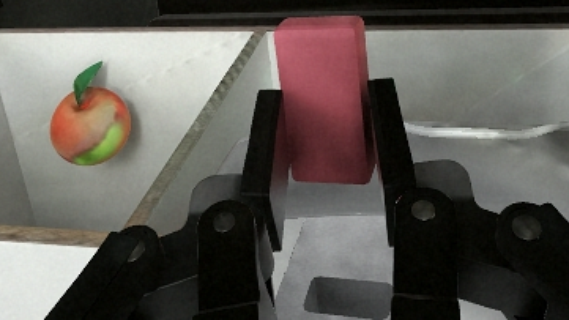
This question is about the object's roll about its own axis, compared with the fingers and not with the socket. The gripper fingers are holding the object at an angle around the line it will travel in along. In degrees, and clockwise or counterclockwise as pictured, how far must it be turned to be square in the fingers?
12 degrees, counterclockwise

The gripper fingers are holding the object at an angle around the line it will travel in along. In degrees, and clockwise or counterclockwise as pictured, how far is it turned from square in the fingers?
12 degrees, clockwise

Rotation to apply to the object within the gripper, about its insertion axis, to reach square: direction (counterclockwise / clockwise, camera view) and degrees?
counterclockwise, 12°

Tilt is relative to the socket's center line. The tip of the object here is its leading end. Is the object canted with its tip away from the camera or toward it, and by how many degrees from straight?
Tip toward the camera, 4°

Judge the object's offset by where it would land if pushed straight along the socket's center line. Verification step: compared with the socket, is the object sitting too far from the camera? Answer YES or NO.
YES

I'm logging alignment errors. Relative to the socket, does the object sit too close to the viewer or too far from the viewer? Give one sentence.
It sits too far from the viewer.

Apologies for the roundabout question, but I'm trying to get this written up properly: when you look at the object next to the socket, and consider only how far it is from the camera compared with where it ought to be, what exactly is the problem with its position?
It's too far from the camera
